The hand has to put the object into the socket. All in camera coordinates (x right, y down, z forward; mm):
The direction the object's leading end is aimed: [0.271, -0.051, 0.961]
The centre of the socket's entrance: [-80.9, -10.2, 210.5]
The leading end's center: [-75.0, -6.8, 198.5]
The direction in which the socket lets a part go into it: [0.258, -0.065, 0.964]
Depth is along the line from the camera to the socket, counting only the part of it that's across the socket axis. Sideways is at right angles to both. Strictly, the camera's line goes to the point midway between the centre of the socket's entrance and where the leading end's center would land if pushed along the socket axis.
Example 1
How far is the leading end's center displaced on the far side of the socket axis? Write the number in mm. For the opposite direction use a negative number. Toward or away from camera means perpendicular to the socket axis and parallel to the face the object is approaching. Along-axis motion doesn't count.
-8.7
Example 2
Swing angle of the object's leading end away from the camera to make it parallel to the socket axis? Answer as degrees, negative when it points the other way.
1
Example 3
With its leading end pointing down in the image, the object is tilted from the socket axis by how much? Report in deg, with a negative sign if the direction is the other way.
1
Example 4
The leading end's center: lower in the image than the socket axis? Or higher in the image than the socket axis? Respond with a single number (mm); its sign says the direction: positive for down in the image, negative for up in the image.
2.9
